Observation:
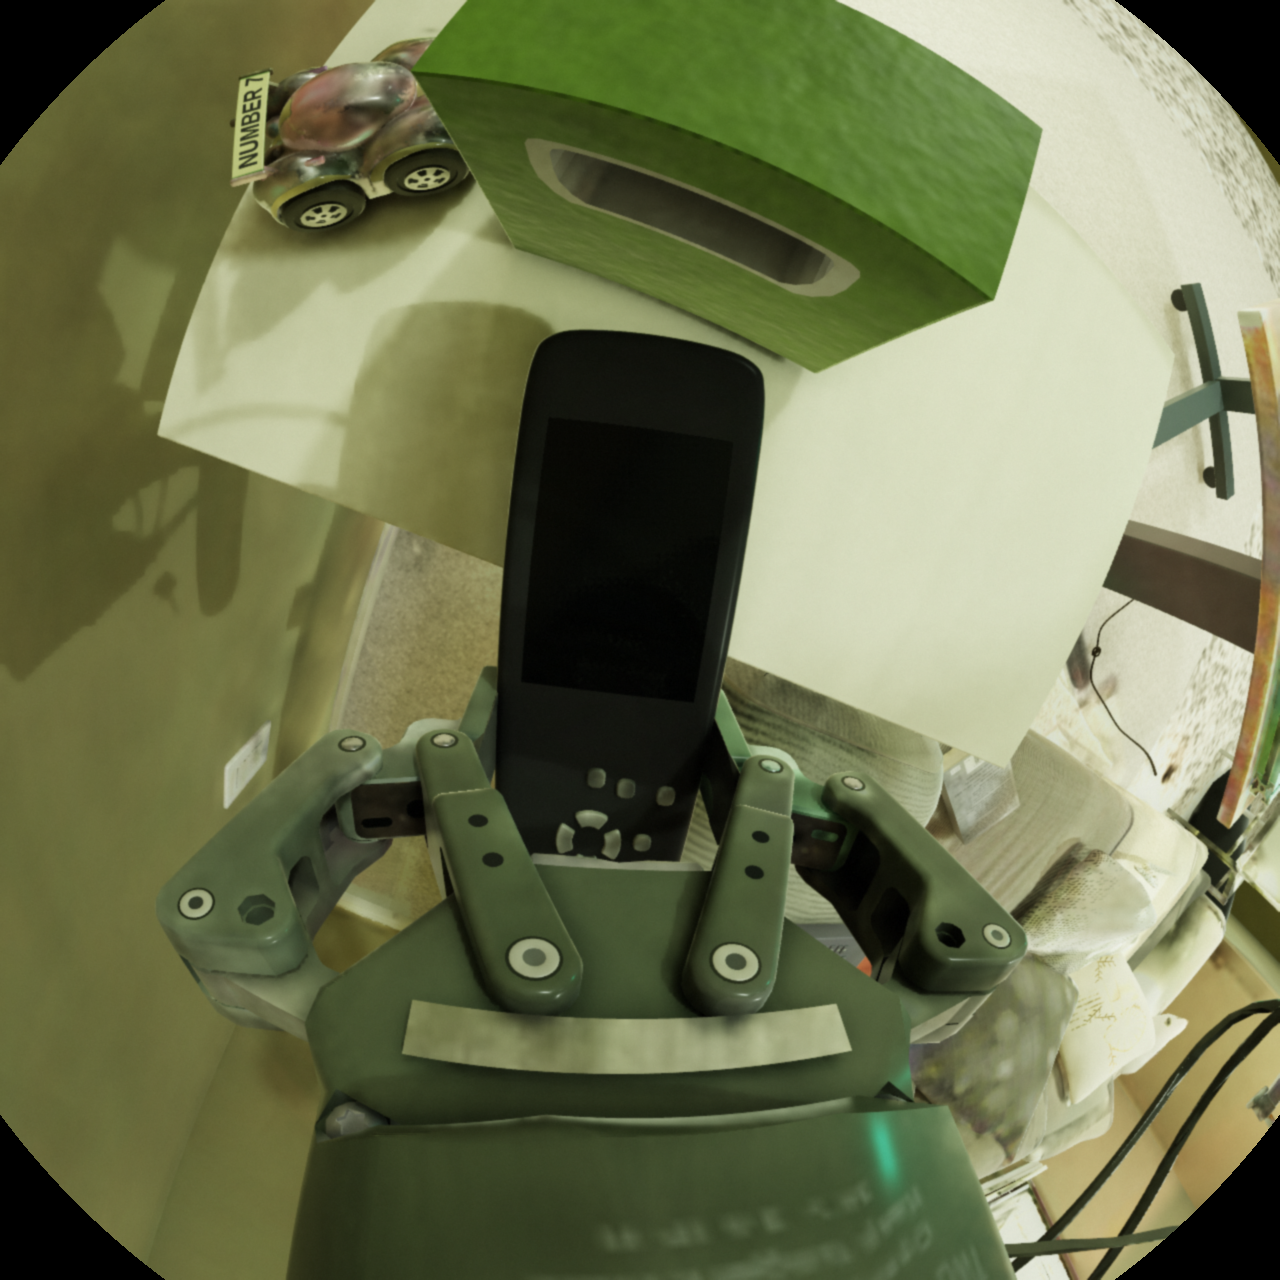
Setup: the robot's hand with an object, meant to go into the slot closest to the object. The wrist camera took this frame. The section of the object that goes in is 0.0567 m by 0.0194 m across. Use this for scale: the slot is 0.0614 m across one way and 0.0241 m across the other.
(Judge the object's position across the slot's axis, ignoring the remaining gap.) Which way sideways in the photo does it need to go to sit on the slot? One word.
left

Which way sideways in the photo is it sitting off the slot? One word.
right

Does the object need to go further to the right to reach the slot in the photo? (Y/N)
N

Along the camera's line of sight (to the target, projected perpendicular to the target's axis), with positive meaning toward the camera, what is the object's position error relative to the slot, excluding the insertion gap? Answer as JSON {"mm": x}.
{"mm": -21.6}

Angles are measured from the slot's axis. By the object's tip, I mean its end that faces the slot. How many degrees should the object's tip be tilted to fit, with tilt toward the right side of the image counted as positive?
16°
